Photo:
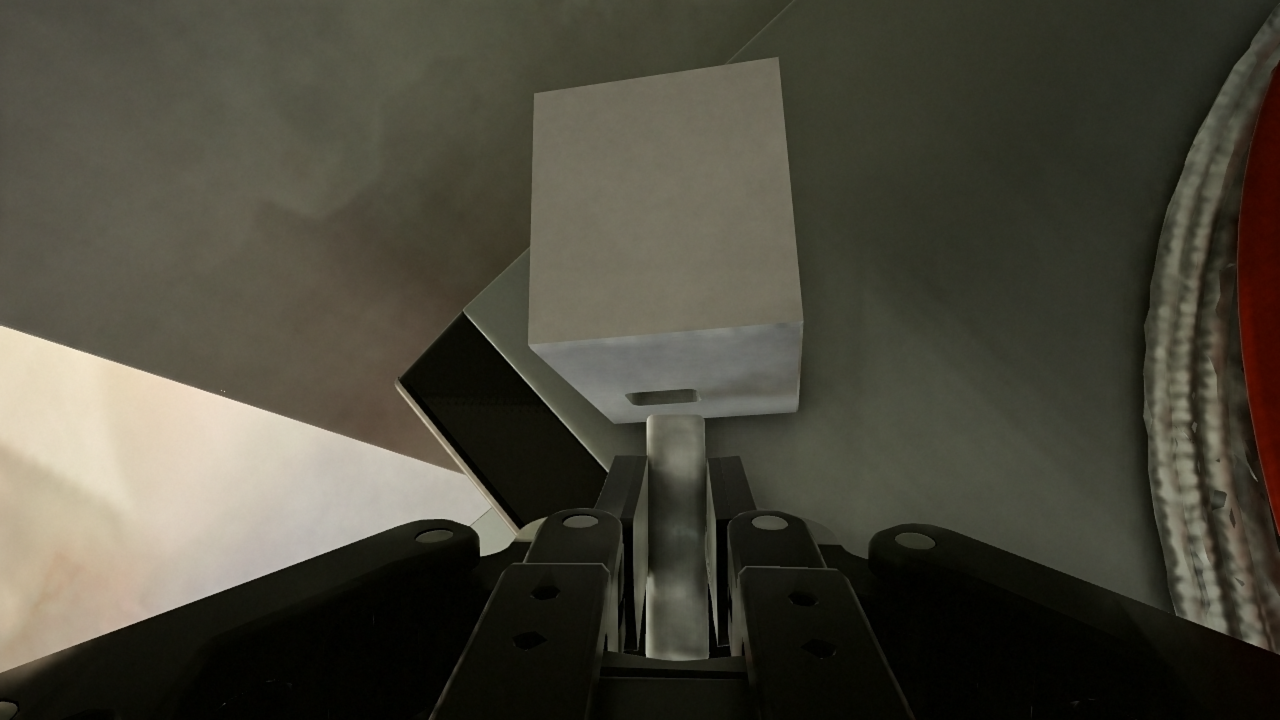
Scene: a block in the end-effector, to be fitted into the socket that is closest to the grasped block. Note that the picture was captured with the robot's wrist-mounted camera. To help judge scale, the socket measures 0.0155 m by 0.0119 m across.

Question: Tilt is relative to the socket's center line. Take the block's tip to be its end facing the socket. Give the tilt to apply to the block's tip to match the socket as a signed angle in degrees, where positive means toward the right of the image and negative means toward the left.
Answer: -2°
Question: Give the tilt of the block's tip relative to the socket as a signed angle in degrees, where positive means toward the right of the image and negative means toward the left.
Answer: +2°
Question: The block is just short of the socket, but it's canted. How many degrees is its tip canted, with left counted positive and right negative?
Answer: -2°
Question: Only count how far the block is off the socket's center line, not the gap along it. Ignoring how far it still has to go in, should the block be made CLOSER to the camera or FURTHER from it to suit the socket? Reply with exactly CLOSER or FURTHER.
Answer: FURTHER
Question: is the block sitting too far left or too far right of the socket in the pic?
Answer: too far right
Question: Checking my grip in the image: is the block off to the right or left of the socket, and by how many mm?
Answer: Right, 2.3 mm
